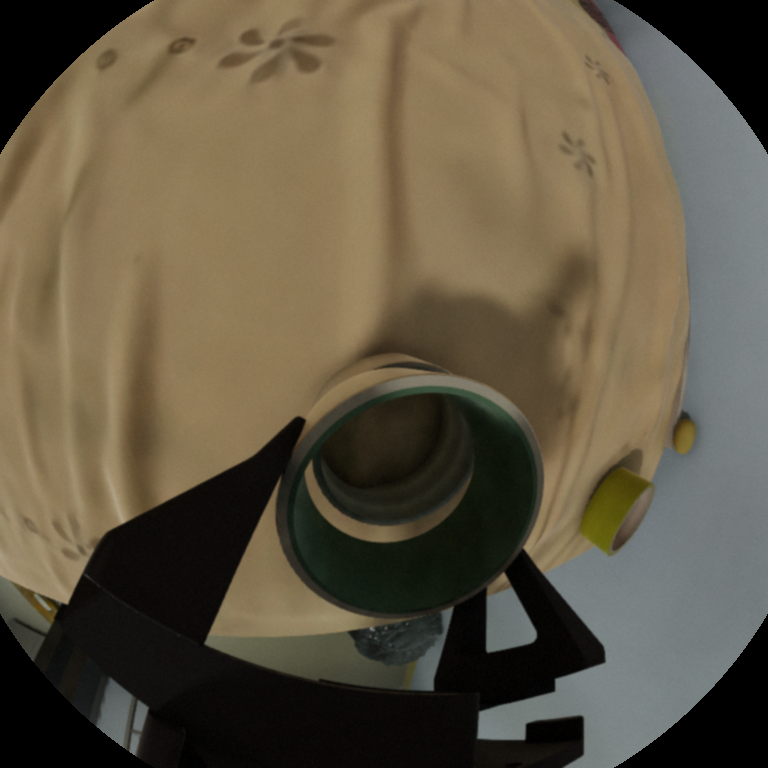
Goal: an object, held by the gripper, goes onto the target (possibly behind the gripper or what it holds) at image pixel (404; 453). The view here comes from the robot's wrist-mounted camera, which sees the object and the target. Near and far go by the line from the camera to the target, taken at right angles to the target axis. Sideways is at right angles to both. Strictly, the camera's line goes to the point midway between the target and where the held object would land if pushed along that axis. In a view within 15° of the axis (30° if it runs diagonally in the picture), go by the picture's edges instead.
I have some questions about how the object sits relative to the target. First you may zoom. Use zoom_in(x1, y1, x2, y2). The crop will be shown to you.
zoom_in(220, 340, 540, 660)
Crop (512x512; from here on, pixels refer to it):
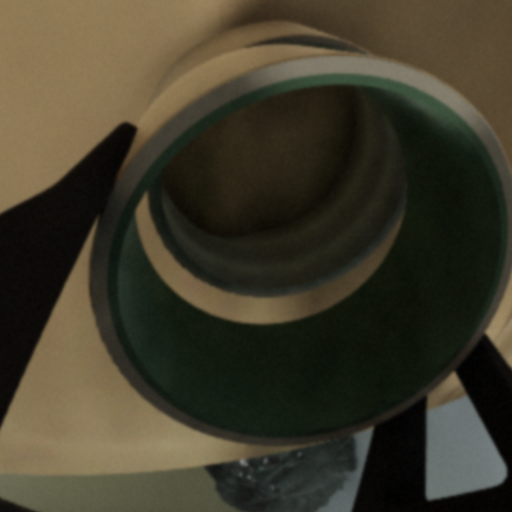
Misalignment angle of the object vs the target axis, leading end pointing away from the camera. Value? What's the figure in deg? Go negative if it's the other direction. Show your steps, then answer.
Leading end at (278, 206)
30 mm back along its center line: (307, 253)
If it were straight, that would be at (318, 266)
The difference has a component of 16.3 px toward the camera
At about 3.48 px/mm, that's 16.3 / 3.48 = 4.7 mm
Its back end leans asin(4.7 / 30) = 9° that way, so its leading end points away from the camera
Answer: 9
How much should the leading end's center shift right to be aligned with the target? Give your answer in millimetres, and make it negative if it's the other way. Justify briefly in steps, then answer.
Leading end at (278, 206), target at (295, 180)
Gap along the axis ≈ 8.6 mm
Pushed straight on, it lands at (269, 192)
Its miss has a component of 27.7 px left
Scale that way ≈ 3.5 px/mm
Offset = 27.7 / 3.5 = 7.9 mm
Answer: 7.9
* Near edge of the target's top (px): (212, 61)
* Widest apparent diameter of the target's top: 287 px
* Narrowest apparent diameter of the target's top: 248 px
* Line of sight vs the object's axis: 24°
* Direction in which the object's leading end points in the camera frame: [-0.17, -0.08, 0.98]
